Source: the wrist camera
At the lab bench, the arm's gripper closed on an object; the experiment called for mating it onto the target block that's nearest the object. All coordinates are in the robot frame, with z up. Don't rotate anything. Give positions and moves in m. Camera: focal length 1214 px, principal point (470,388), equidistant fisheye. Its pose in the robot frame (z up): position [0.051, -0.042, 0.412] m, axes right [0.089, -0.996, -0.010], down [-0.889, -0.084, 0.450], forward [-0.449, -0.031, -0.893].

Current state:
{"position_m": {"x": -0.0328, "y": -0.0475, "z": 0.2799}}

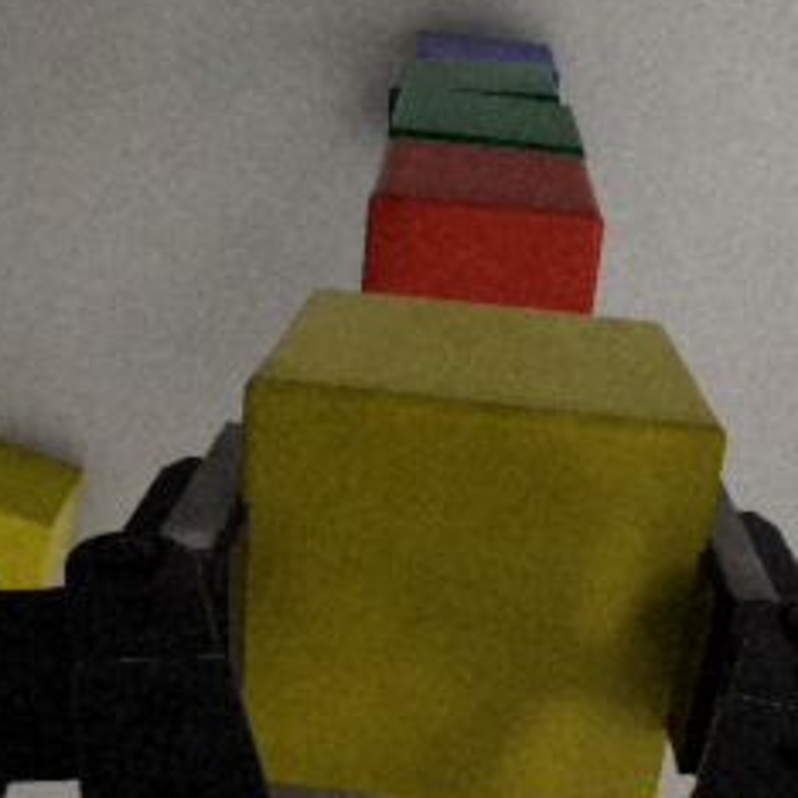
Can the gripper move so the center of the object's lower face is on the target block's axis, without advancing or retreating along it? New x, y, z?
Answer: {"x": -0.0463, "y": -0.0490, "z": 0.2799}

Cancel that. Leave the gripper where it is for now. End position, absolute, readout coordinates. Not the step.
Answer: {"x": -0.0328, "y": -0.0475, "z": 0.2799}
